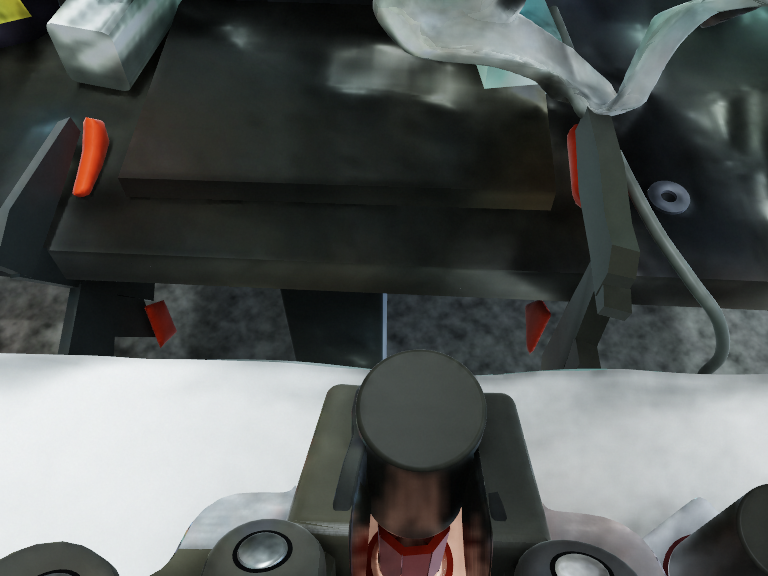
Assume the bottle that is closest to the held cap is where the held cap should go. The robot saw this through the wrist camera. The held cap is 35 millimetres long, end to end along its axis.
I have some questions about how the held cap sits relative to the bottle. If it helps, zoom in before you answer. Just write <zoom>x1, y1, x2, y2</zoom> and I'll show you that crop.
<zoom>310, 346, 540, 576</zoom>
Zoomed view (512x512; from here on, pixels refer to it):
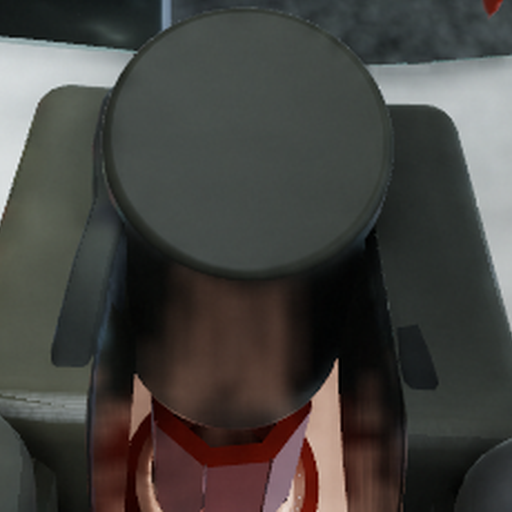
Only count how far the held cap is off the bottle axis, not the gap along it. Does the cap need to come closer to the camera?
Yes.
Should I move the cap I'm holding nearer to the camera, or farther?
I should move it nearer.
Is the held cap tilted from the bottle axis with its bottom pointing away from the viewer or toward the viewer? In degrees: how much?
Away, 1 degree
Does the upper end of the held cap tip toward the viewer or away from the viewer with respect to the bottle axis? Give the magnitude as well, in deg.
Toward, 1 degree
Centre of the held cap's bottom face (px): (231, 316)
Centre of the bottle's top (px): (230, 382)
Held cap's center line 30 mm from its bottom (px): (244, 164)
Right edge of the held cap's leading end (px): (343, 329)
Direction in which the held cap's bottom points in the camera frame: [0.01, 0.54, 0.84]
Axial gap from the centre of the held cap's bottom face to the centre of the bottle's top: 2.5 mm
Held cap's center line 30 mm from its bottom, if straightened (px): (246, 156)
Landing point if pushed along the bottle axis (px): (230, 327)
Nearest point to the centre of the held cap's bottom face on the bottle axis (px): (231, 372)
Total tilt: 1 degree
